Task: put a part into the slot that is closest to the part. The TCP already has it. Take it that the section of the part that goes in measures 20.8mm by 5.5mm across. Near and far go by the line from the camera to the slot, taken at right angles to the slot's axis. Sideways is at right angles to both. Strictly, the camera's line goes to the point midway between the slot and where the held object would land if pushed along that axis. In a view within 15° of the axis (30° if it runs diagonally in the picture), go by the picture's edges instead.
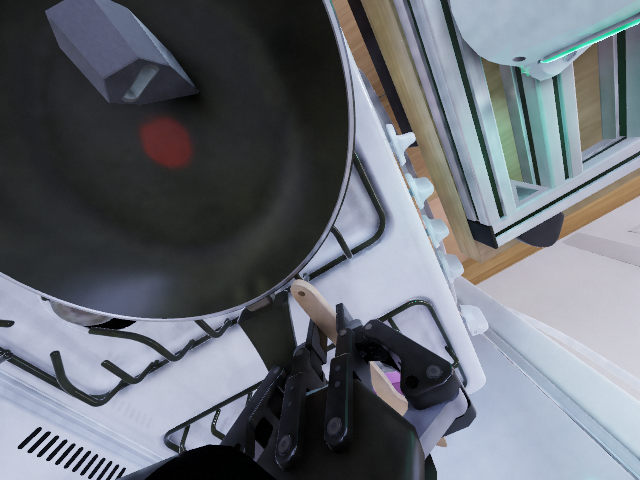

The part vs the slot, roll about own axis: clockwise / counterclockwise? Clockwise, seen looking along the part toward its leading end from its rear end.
counterclockwise
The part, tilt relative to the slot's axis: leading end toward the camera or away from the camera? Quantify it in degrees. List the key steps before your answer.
If it were straight, the part would be seen about 116° from end-on
It's seen about 119° from end-on
Its rear end leans 119 - 116 = 3° away from the camera, so its leading end points toward the camera
Final answer: toward, 3°
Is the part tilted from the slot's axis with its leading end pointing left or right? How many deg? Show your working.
Leading end at (295, 282)
50 mm back along its center line: (328, 321)
If it were straight, that would be at (329, 323)
The difference has a component of 0.5 px right
At about 1.21 px/mm, that's 0.5 / 1.21 = 0.4 mm
Its rear end leans asin(0.4 / 50) = 0° that way
Final answer: 0°
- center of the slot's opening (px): (140, 84)
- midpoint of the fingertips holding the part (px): (331, 317)
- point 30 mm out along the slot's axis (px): (184, 138)
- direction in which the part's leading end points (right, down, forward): [-0.52, -0.75, -0.40]
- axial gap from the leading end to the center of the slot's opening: 143.9 mm
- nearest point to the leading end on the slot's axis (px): (298, 279)
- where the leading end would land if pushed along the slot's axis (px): (134, 87)
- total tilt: 3°
